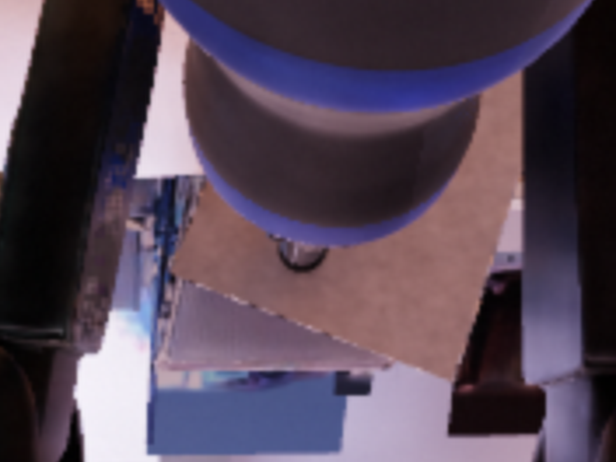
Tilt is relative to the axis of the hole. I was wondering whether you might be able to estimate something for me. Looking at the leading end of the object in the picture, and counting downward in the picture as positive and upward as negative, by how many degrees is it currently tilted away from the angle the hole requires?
+9°
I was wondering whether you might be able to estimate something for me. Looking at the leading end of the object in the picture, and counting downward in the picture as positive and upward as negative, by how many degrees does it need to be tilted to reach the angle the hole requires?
-9°
